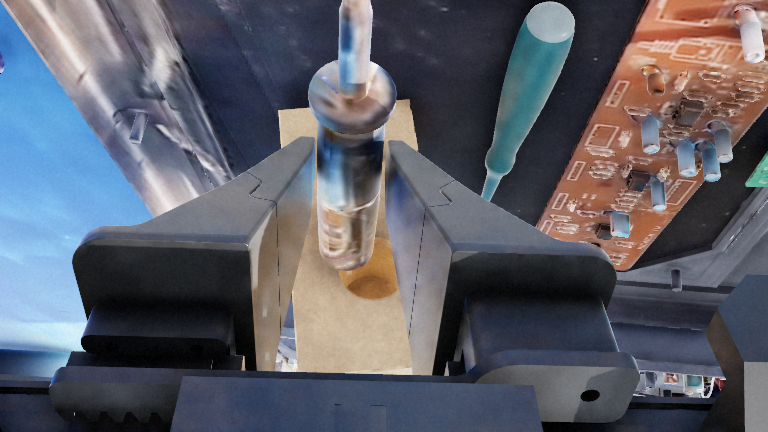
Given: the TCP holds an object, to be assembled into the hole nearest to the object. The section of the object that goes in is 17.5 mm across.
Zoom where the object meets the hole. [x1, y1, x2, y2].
[250, 130, 470, 350]
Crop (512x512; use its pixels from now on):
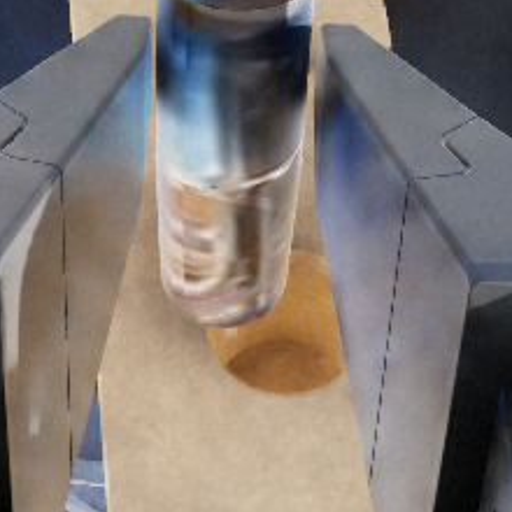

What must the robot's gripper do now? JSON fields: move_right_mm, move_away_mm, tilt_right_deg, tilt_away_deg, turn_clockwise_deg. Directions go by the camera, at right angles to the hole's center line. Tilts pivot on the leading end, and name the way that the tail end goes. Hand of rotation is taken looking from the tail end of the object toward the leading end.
{"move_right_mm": 8.4, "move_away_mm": -5.9, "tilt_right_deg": -2, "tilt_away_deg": 0, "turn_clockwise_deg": 0}
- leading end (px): (224, 274)
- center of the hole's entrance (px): (285, 319)
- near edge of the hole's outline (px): (285, 394)
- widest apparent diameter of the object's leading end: 125 px
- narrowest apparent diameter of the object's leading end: 112 px
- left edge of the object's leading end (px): (161, 273)
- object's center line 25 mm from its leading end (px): (227, 187)
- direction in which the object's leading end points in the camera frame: [-0.06, 0.47, 0.88]
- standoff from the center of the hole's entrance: 1.6 mm
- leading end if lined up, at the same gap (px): (285, 315)
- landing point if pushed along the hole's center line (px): (224, 279)
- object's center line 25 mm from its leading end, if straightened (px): (221, 189)
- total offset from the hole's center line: 10.3 mm
